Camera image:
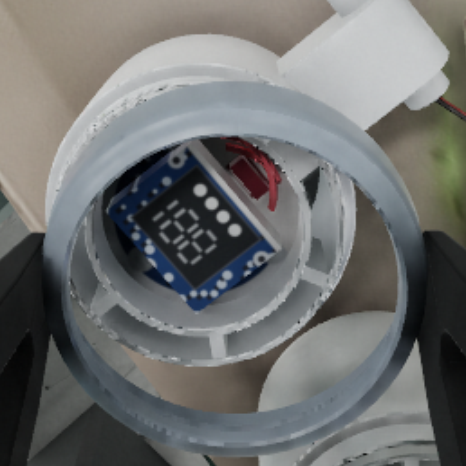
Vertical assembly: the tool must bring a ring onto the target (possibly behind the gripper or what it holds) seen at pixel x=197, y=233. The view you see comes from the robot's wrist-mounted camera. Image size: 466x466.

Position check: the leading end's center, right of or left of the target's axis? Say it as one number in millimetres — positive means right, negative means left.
+6
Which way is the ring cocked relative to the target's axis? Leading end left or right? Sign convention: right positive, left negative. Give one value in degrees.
-1
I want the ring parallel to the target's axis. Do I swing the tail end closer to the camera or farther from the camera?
Closer
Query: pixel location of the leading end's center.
[232, 259]
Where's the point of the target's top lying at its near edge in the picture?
[204, 88]
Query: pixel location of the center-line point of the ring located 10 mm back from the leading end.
[232, 292]
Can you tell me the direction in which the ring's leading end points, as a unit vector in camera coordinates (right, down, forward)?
[0.03, -0.21, 0.98]
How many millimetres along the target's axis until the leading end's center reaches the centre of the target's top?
10 mm
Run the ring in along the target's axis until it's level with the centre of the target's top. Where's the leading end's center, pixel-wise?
[232, 235]
